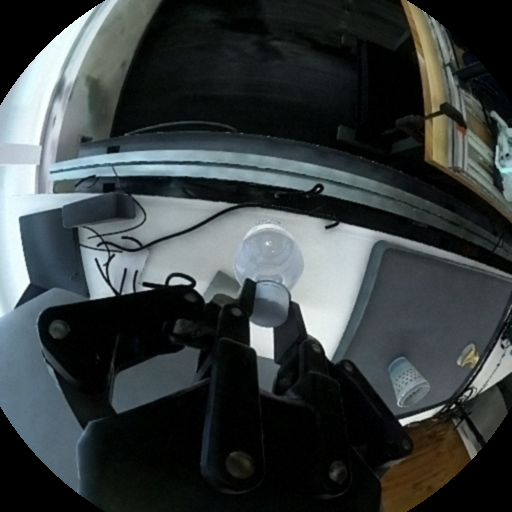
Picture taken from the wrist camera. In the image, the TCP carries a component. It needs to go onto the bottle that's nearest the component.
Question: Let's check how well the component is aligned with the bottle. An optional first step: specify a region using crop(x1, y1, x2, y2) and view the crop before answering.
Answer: crop(210, 230, 310, 330)
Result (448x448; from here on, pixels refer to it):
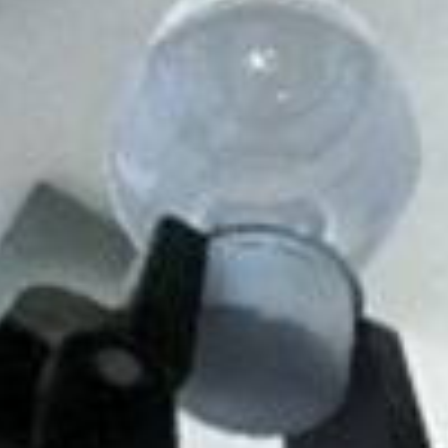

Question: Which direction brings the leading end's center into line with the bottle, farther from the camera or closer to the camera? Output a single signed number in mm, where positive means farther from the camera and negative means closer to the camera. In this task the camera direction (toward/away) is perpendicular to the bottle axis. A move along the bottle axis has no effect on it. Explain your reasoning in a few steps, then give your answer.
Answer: Leading end at (266, 293), bottle at (263, 220)
Gap along the axis ≈ 31.6 mm
Pushed straight on, it lands at (265, 211)
Its miss has a component of 8.7 px closer to the camera
Scale that way ≈ 5.38 px/mm
Offset = 8.7 / 5.38 = 1.6 mm
So: 1.6

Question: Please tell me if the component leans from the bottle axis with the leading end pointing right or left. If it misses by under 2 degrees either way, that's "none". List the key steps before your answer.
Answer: Leading end at (266, 293)
10 mm back along its center line: (254, 343)
If it were straight, that would be at (266, 327)
The difference has a component of 12.2 px left
At about 7.63 px/mm, that's 12.2 / 7.63 = 1.6 mm
Its rear end leans asin(1.6 / 10) = 9° that way, so its leading end points right
So: Right

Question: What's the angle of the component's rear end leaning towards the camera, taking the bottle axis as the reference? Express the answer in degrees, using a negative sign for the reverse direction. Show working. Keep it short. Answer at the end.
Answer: If it were straight, the component would be seen about 27° from end-on
It's seen about 43° from end-on
Its rear end leans 43 - 27 = 16° farther from the camera, so its leading end points closer to the camera
So: -16

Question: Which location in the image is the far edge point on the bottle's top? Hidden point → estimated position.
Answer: (264, 282)

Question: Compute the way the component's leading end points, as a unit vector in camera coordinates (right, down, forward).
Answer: [0.20, -0.52, 0.83]

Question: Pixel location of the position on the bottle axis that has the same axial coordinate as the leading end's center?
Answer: (264, 303)
